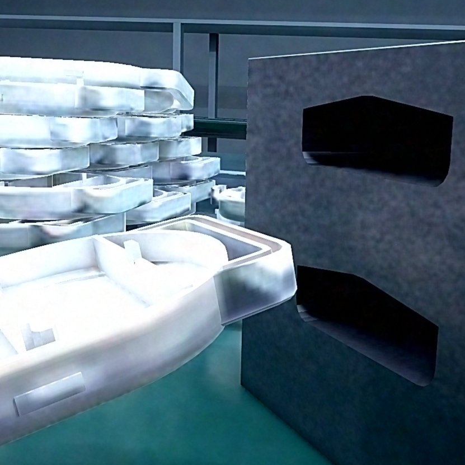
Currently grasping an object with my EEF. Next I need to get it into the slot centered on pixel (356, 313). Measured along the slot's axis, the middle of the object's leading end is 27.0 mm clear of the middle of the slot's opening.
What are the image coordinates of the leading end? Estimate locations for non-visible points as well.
(246, 249)

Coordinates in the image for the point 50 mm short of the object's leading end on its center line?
(9, 325)

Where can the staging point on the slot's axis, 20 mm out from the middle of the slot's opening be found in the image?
(283, 324)

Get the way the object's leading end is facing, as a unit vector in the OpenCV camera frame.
[0.78, -0.26, 0.57]

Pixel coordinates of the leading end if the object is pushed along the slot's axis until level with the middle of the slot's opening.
(346, 241)

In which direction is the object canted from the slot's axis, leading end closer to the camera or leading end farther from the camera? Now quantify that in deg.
0°

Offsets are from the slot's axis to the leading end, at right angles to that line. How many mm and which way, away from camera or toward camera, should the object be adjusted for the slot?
1 mm toward the camera.

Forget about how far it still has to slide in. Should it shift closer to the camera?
Yes

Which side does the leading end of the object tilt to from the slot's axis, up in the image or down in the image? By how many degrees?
up, 12°

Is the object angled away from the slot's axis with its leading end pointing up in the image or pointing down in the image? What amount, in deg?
up, 12°
